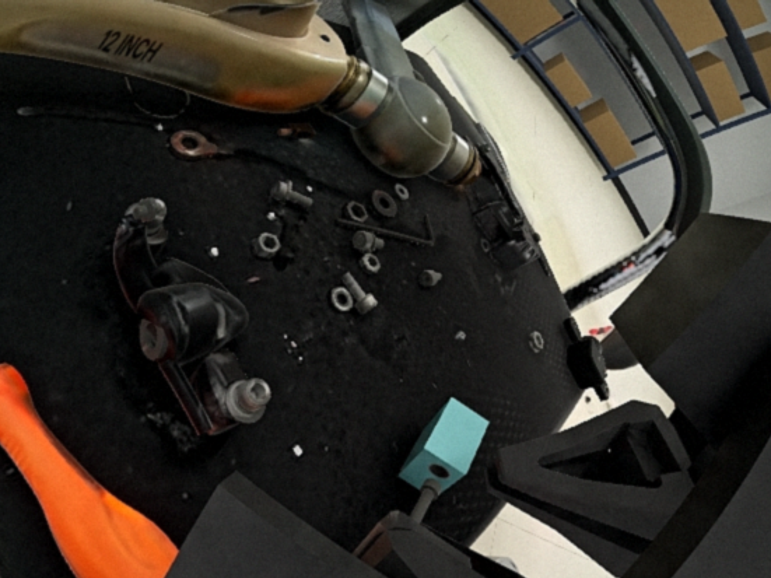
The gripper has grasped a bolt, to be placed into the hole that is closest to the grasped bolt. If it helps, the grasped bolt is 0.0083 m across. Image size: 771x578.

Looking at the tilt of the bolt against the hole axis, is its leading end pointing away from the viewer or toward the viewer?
away
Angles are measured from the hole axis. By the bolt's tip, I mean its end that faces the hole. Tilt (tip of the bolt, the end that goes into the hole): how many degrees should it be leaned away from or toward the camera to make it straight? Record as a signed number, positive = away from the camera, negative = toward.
-12°
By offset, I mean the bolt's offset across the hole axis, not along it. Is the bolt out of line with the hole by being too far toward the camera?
Yes
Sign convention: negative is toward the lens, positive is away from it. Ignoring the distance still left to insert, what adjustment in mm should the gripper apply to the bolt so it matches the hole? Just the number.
2.0
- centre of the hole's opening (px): (439, 471)
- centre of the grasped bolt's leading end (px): (433, 484)
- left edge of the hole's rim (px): (429, 466)
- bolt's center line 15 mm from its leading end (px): (419, 509)
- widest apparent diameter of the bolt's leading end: 19 px
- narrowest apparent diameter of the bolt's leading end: 13 px
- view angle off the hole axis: 59 degrees
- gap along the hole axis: 8.1 mm
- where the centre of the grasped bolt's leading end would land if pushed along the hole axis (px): (440, 469)
